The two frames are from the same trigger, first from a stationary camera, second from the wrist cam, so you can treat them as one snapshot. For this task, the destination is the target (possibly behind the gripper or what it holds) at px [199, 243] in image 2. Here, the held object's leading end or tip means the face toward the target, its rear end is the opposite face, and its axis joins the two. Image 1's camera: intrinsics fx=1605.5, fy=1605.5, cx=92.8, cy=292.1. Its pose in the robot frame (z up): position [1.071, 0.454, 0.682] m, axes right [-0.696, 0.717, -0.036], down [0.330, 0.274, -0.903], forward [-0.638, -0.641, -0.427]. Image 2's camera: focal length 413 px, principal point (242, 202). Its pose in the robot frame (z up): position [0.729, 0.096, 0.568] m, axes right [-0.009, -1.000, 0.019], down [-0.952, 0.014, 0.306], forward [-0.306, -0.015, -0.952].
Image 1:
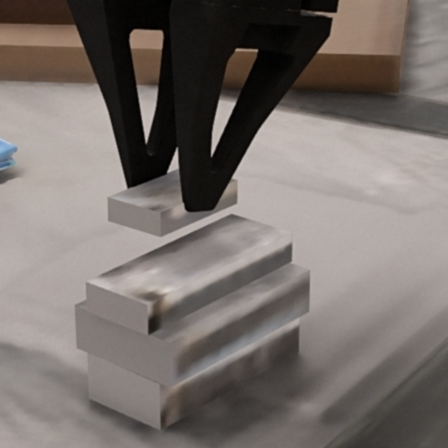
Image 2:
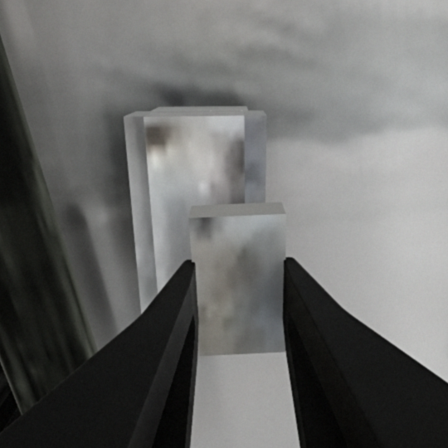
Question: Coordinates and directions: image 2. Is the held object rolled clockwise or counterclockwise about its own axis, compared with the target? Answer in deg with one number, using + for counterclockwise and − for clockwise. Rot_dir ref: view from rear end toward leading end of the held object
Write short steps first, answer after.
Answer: Across its leading end, its midline runs from (196, 274) to (281, 271)
Matched to the target, that would run from (196, 273) to (281, 271)
So it's rolled about 1° counterclockwise
Answer: 1
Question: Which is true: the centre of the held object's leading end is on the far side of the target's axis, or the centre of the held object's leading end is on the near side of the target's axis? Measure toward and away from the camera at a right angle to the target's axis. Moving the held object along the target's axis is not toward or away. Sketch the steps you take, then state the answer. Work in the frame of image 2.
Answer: Image 2: leading end at (239, 272), target at (199, 243)
Image 1: leading end at (173, 212), target at (191, 256)
Let g be the gap along the axis, d the offset away from image 2's camera, and s the offset to the right in image 2
s ≈ 12.7 mm
In image 2 it looks 6.3 mm out along the axis: 0.41 g + 0.91 d - 0.11 s = 6.3
In image 1 it looks 16.0 mm out along the axis: 0.91 g + 0.28 d + 0.3 s = 16.0
Solving: g = 12.5 mm, d = 2.8 mm
Answer: Far side
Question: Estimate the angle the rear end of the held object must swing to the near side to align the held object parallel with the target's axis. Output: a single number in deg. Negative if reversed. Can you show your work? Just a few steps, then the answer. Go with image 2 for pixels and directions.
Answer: Leading end at (239, 272)
10 mm back along its center line: (240, 291)
If it were straight, that would be at (239, 290)
The difference has a component of 0.9 px to the far side
At about 3.31 px/mm, that's 0.9 / 3.31 = 0.3 mm
Its rear end leans asin(0.3 / 10) = 2° that way, so its leading end points to the near side
Answer: 2
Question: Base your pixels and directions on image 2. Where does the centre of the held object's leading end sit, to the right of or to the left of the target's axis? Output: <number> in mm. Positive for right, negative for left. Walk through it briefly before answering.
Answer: Leading end at (239, 272), target at (199, 243)
Gap along the axis ≈ 12.5 mm
Pushed straight on, it lands at (238, 254)
Its miss has a component of 40.0 px right
Scale that way ≈ 3.14 px/mm
Offset = 40.0 / 3.14 = 12.7 mm
Answer: 12.7
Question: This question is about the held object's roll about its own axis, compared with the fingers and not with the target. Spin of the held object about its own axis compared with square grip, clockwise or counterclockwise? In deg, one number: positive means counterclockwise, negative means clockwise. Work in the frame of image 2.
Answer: 1
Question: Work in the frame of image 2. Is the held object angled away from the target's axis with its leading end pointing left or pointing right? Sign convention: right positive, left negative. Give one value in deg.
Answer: -1
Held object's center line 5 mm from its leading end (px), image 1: (173, 199)
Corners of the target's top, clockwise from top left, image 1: (84, 281), (231, 213), (293, 232), (147, 305)
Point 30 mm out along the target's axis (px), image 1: (191, 178)
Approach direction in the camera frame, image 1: [0.04, 0.90, 0.43]
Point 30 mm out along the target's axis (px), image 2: (189, 291)
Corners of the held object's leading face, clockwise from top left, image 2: (191, 205), (281, 202), (281, 332), (201, 336)
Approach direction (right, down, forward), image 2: [-0.02, -0.31, 0.95]
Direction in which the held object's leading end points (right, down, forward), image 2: [-0.03, -0.33, 0.94]
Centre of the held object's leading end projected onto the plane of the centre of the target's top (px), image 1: (173, 243)
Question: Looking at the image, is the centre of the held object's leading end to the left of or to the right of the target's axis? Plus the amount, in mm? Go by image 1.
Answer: Left, 6.5 mm
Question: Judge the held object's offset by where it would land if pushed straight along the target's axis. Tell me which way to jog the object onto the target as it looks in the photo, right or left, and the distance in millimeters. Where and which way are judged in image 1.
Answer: Right, 6.5 millimeters
